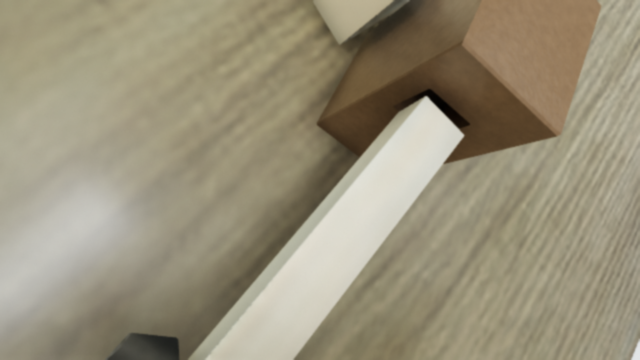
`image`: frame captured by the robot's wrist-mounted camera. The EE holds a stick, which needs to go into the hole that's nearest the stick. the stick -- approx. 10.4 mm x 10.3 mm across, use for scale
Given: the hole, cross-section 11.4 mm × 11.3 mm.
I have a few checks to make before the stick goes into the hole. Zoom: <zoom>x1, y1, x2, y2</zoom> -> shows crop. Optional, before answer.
<zoom>210, 0, 560, 350</zoom>
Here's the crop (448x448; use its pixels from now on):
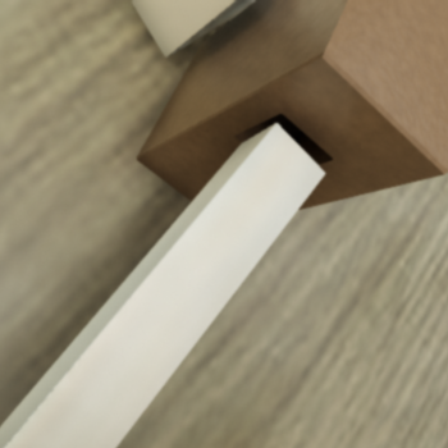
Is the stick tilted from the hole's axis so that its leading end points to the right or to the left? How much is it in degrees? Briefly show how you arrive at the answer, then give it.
Leading end at (282, 157)
30 mm back along its center line: (157, 311)
If it were straight, that would be at (200, 337)
The difference has a component of 49.9 px to the left
At about 7.71 px/mm, that's 49.9 / 7.71 = 6.5 mm
Its tail end leans asin(6.5 / 30) = 13° that way, so its leading end points to the right
Answer: Right, 13 degrees
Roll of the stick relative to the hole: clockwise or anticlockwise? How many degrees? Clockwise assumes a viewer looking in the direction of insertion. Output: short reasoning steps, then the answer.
Across its leading end, its midline runs from (258, 132) to (305, 181)
Matched to the hole, that would run from (260, 131) to (303, 182)
So it's rolled about 7° anticlockwise
Answer: Anticlockwise, 7 degrees
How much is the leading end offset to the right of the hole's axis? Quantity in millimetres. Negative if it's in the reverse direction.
0.6
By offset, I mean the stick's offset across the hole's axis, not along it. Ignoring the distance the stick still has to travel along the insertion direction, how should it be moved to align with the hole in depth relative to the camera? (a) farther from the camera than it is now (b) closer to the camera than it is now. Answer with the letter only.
a
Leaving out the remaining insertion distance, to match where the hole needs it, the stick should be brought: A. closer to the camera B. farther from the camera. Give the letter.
B
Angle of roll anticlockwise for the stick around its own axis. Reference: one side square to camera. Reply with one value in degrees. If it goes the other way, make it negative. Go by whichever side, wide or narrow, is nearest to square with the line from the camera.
-15
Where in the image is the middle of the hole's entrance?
(282, 147)
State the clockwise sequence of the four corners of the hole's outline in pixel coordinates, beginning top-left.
(234, 135), (281, 113), (334, 159), (283, 176)
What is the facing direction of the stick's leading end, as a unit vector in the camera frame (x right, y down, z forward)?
[0.62, -0.72, 0.31]
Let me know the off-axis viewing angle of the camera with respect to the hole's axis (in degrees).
56 degrees
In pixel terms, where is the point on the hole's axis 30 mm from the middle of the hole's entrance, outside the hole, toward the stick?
(204, 318)
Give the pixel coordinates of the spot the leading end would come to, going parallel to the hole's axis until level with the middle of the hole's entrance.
(289, 140)
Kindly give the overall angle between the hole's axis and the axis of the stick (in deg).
12 degrees
